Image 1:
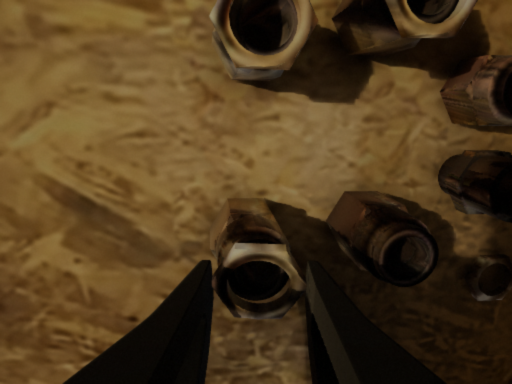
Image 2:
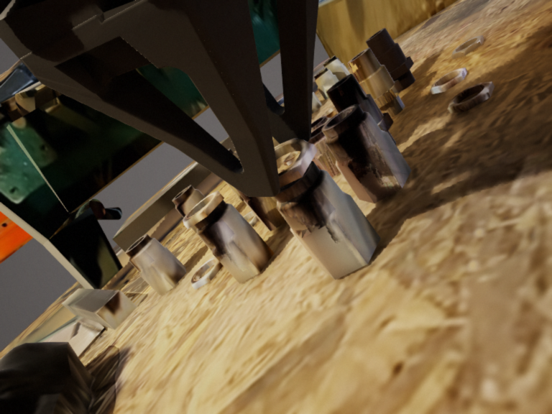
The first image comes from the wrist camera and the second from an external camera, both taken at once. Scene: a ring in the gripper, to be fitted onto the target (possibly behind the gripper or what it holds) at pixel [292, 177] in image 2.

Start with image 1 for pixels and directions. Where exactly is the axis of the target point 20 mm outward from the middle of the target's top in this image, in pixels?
(267, 302)
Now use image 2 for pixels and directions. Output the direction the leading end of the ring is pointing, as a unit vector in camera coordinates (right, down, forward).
[0.51, 0.68, 0.52]
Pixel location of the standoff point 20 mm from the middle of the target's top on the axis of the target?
(261, 137)
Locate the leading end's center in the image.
(284, 167)
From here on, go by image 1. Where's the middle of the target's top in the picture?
(257, 270)
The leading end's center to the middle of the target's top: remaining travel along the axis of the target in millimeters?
5 mm
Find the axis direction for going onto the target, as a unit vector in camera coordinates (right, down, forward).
[-0.12, -0.22, 0.97]
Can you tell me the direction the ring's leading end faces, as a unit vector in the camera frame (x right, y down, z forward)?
[0.02, -0.43, 0.90]
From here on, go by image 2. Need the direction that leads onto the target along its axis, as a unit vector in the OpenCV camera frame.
[0.59, 0.75, 0.29]
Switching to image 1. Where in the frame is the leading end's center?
(259, 278)
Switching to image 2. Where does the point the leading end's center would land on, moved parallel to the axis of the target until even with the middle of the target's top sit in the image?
(292, 177)
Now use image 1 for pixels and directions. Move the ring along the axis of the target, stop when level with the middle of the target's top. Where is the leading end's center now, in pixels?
(257, 271)
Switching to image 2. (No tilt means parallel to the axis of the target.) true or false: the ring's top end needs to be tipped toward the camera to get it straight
false
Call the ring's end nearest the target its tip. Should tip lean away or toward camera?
toward
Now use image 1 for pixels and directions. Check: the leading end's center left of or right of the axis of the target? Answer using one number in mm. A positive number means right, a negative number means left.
0
